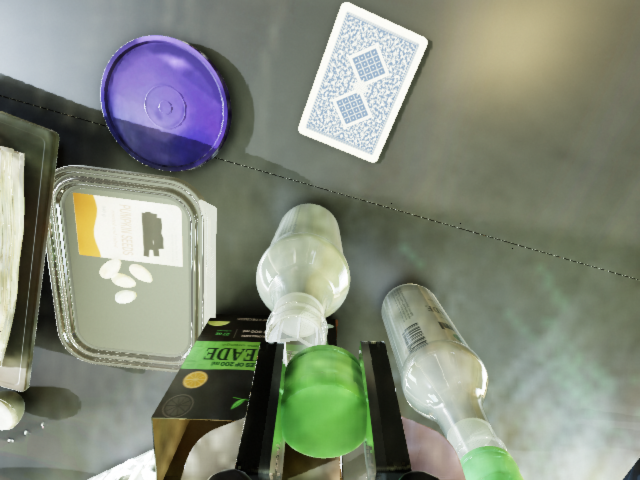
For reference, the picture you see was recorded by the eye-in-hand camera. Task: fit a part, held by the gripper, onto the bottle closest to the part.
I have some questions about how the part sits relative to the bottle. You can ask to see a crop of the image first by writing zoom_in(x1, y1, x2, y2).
zoom_in(240, 230, 440, 430)
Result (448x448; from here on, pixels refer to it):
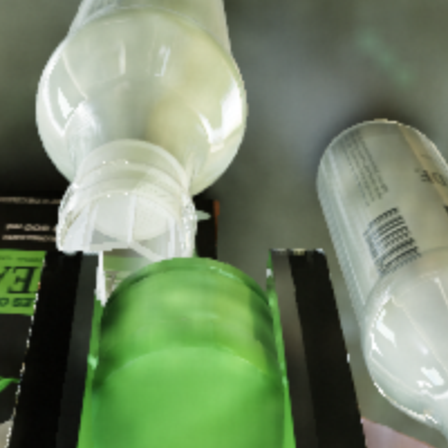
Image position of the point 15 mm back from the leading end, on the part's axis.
(189, 418)
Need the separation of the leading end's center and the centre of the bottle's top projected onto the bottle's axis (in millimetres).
12.7 mm
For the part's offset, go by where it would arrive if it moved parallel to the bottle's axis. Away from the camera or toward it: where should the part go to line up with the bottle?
Away from it
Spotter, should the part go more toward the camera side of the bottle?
No
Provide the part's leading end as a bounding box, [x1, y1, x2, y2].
[98, 255, 278, 403]
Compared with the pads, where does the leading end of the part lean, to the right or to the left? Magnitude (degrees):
0°
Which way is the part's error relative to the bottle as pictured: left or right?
Right
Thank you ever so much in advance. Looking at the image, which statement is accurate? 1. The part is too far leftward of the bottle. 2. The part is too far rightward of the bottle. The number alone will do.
2
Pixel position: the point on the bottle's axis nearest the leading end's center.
(111, 352)
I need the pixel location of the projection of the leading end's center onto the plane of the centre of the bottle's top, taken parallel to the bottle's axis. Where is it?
(187, 275)
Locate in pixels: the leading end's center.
(188, 332)
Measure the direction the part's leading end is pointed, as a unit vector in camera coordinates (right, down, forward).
[0.01, -0.31, 0.95]
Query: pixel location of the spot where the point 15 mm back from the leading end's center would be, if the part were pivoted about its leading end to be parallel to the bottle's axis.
(189, 418)
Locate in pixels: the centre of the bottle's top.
(118, 294)
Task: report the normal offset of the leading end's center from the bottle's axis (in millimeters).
11.4 mm
